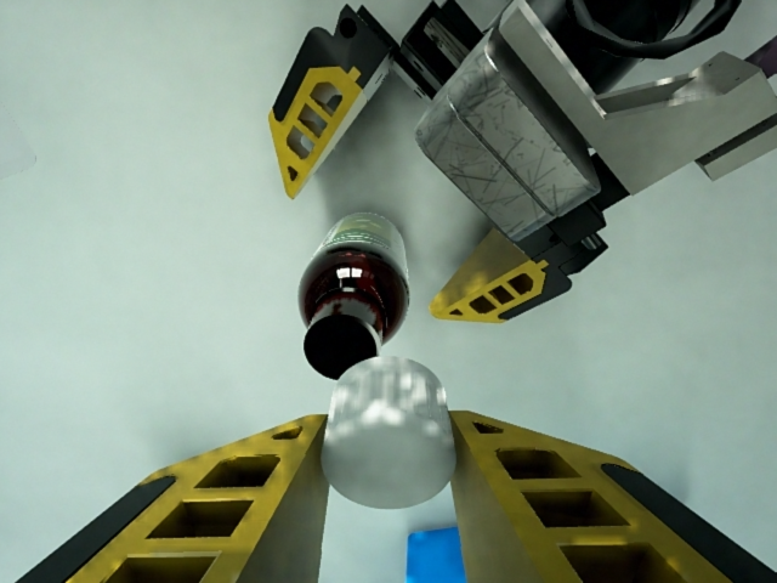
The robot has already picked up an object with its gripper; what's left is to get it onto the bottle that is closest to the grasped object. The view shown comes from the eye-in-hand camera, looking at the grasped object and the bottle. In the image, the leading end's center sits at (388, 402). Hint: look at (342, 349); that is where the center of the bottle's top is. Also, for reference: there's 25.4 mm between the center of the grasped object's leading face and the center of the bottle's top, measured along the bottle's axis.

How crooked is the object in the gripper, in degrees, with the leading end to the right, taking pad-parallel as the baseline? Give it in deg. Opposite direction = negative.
1
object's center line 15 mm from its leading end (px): (388, 449)
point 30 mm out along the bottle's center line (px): (327, 413)
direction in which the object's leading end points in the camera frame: [0.01, -0.42, 0.91]
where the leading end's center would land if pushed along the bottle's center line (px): (389, 350)
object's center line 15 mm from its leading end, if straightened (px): (388, 448)
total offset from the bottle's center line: 15.4 mm
